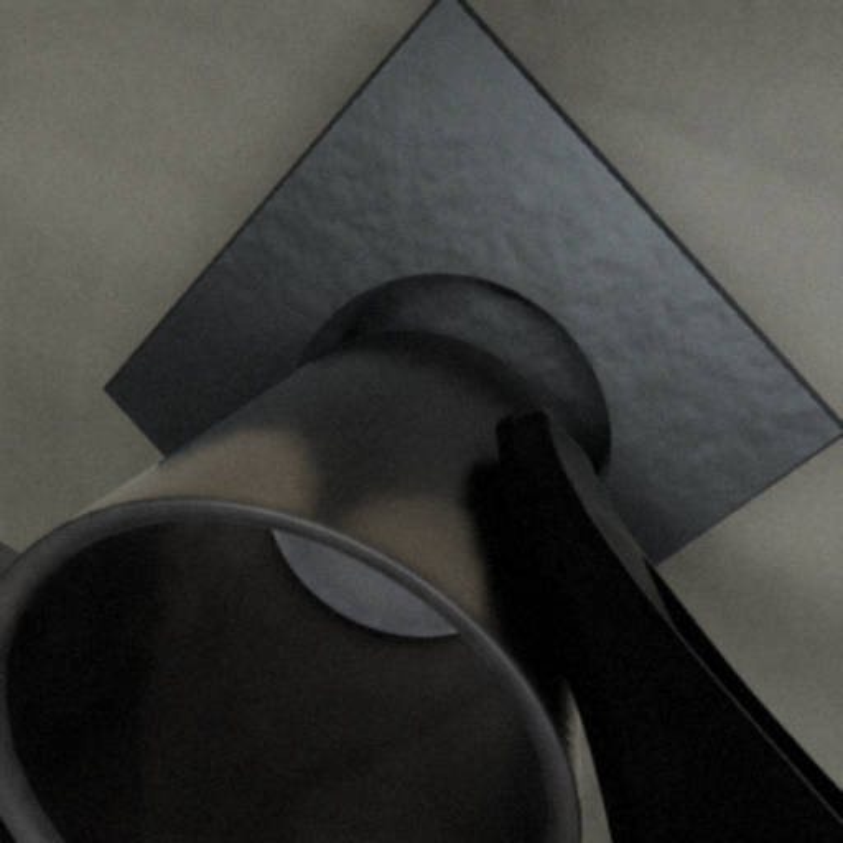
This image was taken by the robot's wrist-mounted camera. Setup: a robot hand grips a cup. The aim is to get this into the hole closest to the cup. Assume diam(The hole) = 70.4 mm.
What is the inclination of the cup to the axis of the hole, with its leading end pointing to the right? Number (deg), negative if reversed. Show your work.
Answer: Leading end at (412, 493)
50 mm back along its center line: (336, 632)
If it were straight, that would be at (323, 605)
The difference has a component of 11.4 px to the right
At about 6.53 px/mm, that's 11.4 / 6.53 = 1.7 mm
Its rear end leans asin(1.7 / 50) = 2° that way, so its leading end points to the left
Answer: -2
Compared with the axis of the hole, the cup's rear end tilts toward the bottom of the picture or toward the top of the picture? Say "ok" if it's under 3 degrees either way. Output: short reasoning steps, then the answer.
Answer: Leading end at (412, 493)
50 mm back along its center line: (336, 632)
If it were straight, that would be at (323, 605)
The difference has a component of 26.4 px toward the bottom of the picture
At about 6.24 px/mm, that's 26.4 / 6.24 = 4.2 mm
Its rear end leans asin(4.2 / 50) = 5° that way, so its leading end points toward the top of the picture
Answer: down
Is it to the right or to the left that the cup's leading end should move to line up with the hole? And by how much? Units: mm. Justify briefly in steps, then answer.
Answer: Leading end at (412, 493), hole at (439, 442)
Gap along the axis ≈ 4.6 mm
Pushed straight in, it lands at (417, 486)
Its miss has a component of 21.9 px to the left
Scale that way ≈ 4.54 px/mm
Offset = 21.9 / 4.54 = 4.8 mm
Answer: right, 4.8 mm
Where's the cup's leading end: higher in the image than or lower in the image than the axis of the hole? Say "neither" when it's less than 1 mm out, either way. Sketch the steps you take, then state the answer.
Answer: Leading end at (412, 493), hole at (439, 442)
Gap along the axis ≈ 4.6 mm
Pushed straight in, it lands at (417, 486)
Its miss has a component of 45.2 px toward the bottom of the picture
Scale that way ≈ 4.46 px/mm
Offset = 45.2 / 4.46 = 10.1 mm
Answer: lower
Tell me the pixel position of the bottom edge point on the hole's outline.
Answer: (438, 594)
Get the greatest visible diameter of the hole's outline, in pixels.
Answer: 333 px
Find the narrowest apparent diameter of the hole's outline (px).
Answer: 312 px
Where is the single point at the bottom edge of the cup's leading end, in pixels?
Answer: (415, 633)
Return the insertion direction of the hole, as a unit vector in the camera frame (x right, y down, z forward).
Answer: [0.24, -0.23, 0.94]
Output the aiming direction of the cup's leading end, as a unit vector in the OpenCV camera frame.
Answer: [0.21, -0.31, 0.93]
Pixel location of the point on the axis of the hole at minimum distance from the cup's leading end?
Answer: (434, 448)
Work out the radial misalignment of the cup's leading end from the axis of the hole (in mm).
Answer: 11.2 mm
